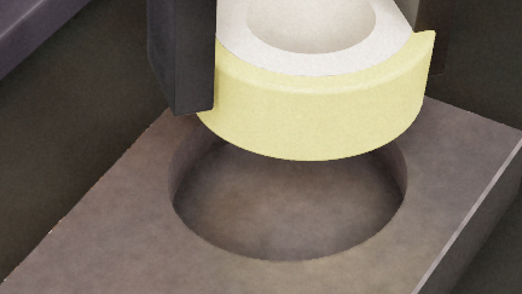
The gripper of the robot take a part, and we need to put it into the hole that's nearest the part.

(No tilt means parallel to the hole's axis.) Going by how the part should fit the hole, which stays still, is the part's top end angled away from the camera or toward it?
The top end is angled 3 degrees away from the camera.
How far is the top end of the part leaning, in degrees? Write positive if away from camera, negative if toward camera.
+3°
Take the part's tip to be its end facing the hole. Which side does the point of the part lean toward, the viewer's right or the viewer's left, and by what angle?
The viewer's left, 3°
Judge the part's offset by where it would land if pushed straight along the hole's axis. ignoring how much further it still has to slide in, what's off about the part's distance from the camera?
it's too far
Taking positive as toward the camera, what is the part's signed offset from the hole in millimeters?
-9.7 mm
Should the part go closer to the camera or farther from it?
Closer
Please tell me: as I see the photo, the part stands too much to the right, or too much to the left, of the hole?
Too much to the right
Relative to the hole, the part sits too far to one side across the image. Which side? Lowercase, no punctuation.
right
